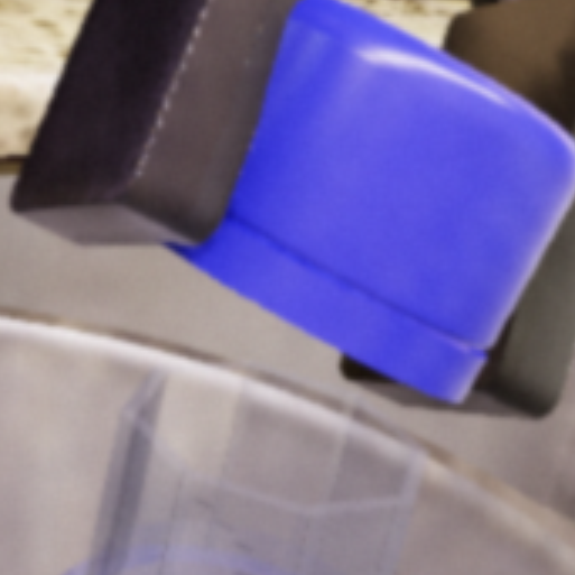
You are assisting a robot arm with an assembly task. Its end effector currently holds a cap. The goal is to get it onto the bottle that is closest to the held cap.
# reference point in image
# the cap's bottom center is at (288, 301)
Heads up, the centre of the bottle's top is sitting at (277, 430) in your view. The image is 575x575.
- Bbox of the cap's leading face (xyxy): [119, 205, 461, 402]
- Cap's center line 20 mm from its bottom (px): (410, 85)
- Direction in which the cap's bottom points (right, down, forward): [-0.49, 0.87, 0.03]
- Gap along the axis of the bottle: 10.8 mm
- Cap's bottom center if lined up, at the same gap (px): (306, 311)
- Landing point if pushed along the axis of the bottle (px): (259, 419)
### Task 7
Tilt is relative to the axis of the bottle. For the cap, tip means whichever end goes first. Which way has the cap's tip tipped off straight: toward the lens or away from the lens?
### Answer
Toward the lens, by 16°.
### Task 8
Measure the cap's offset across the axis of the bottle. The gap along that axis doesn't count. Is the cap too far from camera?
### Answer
Yes
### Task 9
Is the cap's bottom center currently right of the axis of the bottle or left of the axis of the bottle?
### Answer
Left
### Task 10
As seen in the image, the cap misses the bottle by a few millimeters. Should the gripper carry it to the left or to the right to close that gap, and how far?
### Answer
To the right, 1.6 mm
